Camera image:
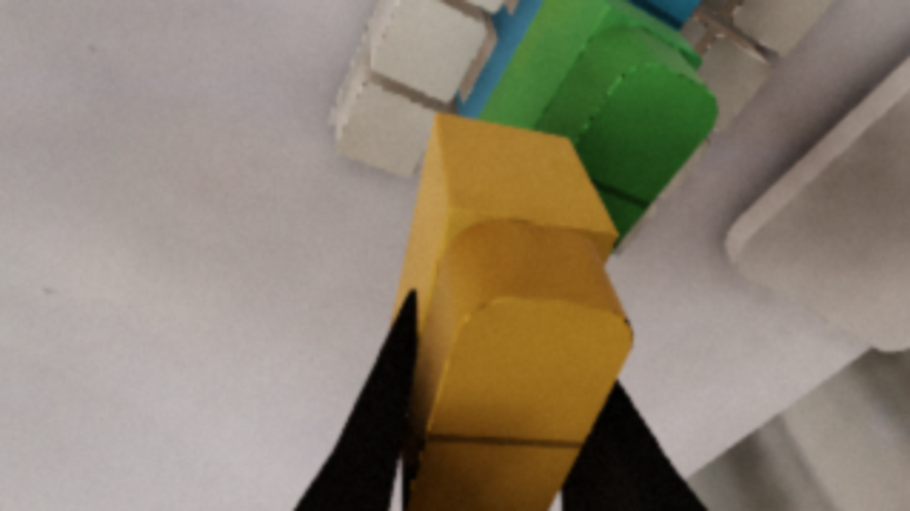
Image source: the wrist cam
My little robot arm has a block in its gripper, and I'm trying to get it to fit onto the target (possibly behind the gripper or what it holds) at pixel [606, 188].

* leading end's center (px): (471, 246)
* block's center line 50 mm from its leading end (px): (500, 407)
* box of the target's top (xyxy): [509, 65, 718, 284]
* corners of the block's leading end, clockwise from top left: (434, 110), (570, 137), (498, 347), (387, 337)
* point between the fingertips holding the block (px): (488, 301)
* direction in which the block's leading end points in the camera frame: [-0.15, -0.62, 0.77]
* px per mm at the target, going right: 4.3
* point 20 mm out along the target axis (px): (631, 242)
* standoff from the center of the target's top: 3 mm
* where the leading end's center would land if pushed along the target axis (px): (469, 237)

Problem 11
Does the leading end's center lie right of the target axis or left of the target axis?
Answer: left

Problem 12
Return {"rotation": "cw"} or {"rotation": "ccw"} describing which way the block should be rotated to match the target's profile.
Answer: {"rotation": "cw"}

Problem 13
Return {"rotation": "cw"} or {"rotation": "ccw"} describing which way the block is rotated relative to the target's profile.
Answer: {"rotation": "ccw"}

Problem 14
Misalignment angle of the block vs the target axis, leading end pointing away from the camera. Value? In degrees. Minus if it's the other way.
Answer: +5.5

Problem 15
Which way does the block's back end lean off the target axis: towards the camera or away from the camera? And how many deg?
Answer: towards, 5.5°

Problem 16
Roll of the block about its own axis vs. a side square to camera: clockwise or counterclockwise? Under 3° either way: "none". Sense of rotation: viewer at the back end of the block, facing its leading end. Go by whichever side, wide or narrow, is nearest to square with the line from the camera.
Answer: clockwise
